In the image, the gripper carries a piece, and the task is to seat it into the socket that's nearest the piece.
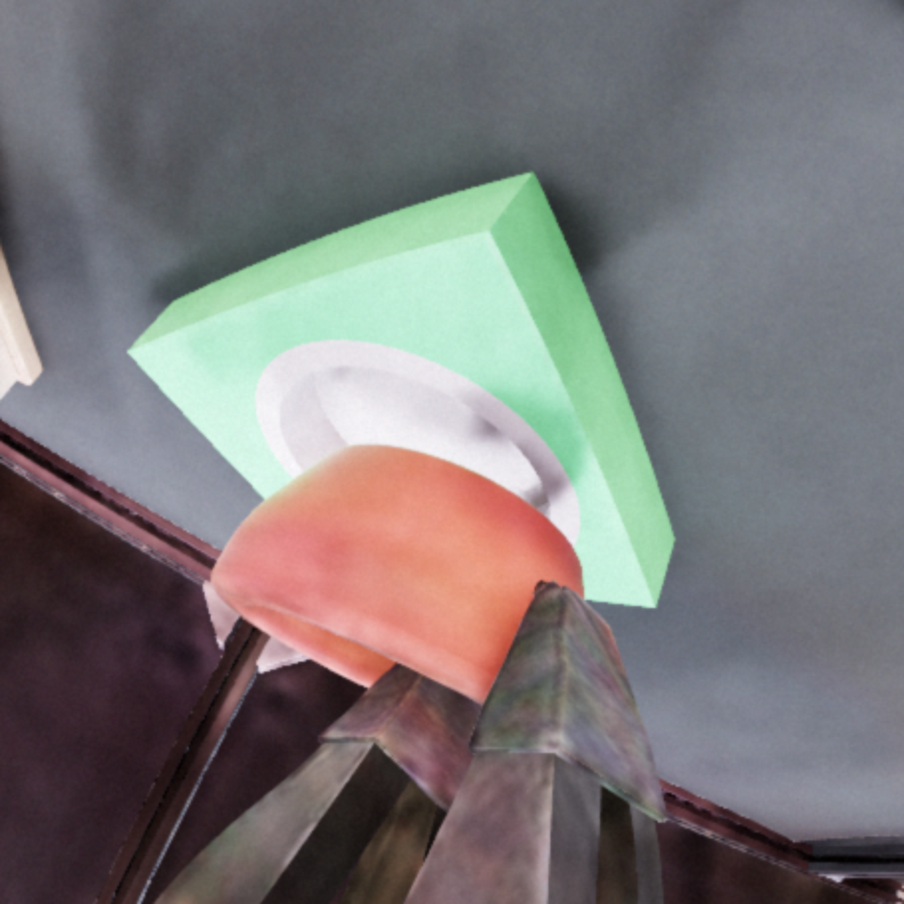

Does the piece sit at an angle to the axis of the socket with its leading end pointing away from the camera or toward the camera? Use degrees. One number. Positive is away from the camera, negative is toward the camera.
-7
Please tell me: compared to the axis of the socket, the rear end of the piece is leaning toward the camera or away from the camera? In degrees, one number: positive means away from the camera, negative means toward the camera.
7
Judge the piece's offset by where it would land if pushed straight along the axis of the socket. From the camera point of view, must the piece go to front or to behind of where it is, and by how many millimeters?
To behind, 26.7 mm
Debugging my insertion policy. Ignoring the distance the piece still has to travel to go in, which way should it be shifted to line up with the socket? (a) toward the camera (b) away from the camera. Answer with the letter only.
b
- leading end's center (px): [450, 524]
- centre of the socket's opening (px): [407, 478]
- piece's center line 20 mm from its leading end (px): [407, 617]
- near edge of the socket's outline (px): [446, 393]
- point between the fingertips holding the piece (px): [522, 599]
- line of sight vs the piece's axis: 69°
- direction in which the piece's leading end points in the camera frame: [0.40, -0.86, 0.30]
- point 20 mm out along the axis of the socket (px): [370, 544]
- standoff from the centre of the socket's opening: 19.9 mm
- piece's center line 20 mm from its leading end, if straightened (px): [406, 612]
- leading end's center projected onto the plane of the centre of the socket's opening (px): [488, 448]
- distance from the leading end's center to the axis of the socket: 29.5 mm
